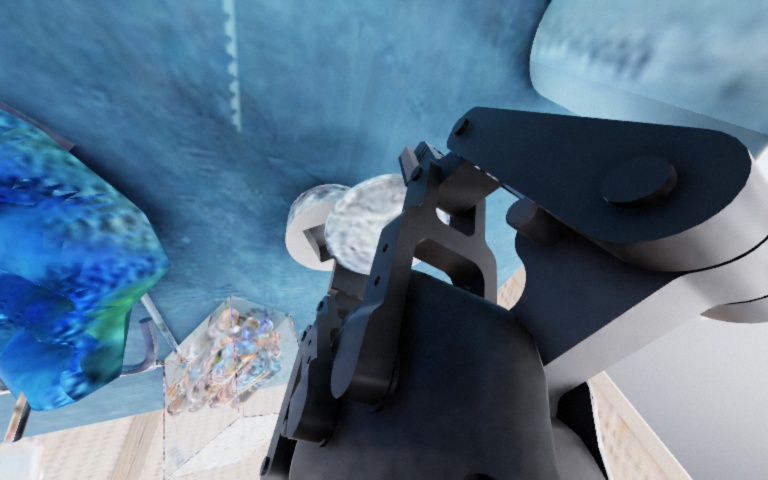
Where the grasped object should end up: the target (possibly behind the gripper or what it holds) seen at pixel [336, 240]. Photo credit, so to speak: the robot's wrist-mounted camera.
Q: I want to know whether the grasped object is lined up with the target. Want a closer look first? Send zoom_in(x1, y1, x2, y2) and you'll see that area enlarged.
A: zoom_in(160, 10, 480, 330)
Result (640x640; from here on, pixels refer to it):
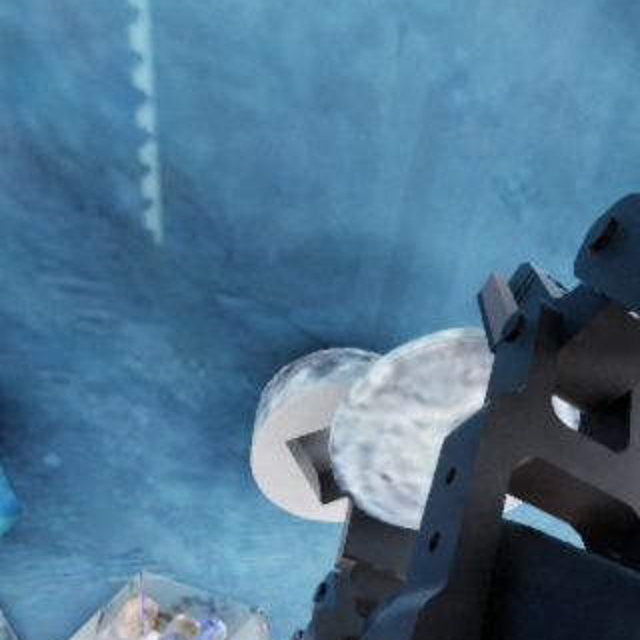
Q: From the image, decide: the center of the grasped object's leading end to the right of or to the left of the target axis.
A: right
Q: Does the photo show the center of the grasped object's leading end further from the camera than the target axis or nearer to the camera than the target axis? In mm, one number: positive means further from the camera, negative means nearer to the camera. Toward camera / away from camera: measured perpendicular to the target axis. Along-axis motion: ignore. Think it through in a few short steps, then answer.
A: Leading end at (456, 438), target at (352, 460)
Gap along the axis ≈ 25.9 mm
Pushed straight on, it lands at (429, 383)
Its miss has a component of 48.5 px nearer to the camera
Scale that way ≈ 2.47 px/mm
Offset = 48.5 / 2.47 = 19.6 mm
Final answer: -19.6
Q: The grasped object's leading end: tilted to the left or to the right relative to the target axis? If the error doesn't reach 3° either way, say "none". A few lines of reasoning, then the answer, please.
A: Leading end at (456, 438)
10 mm back along its center line: (465, 464)
If it were straight, that would be at (468, 464)
The difference has a component of 2.8 px to the left
At about 4.01 px/mm, that's 2.8 / 4.01 = 0.7 mm
Its rear end leans asin(0.7 / 10) = 4° that way, so its leading end points to the right
Final answer: right
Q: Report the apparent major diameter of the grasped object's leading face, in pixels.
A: 251
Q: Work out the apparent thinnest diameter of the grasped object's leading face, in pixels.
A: 184
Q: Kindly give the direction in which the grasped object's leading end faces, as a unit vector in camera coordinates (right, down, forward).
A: [-0.22, -0.68, 0.70]
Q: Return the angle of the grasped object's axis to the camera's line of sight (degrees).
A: 44
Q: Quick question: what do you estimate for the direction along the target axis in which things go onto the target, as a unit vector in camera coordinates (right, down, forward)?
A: [-0.29, -0.67, 0.69]
